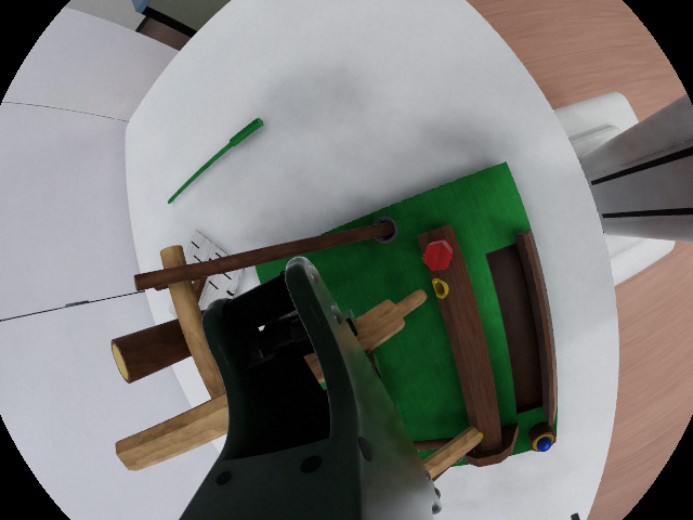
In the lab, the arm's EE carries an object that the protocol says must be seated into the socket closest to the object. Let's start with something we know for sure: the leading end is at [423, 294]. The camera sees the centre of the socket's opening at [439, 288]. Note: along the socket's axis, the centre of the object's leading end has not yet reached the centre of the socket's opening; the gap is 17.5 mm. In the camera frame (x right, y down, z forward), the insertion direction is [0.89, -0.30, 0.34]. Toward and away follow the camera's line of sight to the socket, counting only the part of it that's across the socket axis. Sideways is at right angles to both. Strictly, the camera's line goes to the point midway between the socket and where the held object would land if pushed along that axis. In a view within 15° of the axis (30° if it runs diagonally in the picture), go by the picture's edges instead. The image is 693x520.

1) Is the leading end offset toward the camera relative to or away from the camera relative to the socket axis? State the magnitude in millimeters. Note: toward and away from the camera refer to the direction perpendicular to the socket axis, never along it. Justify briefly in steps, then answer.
Leading end at [423, 294], socket at [439, 288]
Gap along the axis ≈ 17.5 mm
Pushed straight in, it lands at [444, 283]
Its miss has a component of 7.2 px toward the camera
Scale that way ≈ 0.97 px/mm
Offset = 7.2 / 0.97 = 7.4 mm
So: toward, 7.4 mm
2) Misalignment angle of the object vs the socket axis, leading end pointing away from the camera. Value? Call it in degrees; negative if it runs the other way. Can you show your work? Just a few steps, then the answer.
Leading end at [423, 294]
50 mm back along its center line: [352, 342]
If it were straight, that would be at [345, 329]
The difference has a component of 0.4 px toward the camera
At about 0.5 px/mm, that's 0.4 / 0.5 = 0.8 mm
Its tail end leans asin(0.8 / 50) = 1° that way, so its leading end points away from the camera
So: 1
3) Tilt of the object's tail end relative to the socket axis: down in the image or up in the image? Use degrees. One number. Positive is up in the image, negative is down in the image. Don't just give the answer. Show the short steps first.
Leading end at [423, 294]
50 mm back along its center line: [352, 342]
If it were straight, that would be at [345, 329]
The difference has a component of 14.3 px down in the image
At about 1.99 px/mm, that's 14.3 / 1.99 = 7.2 mm
Its tail end leans asin(7.2 / 50) = 8° that way, so its leading end points up in the image
So: -8
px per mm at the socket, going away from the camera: 0.9
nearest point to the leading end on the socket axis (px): [418, 298]
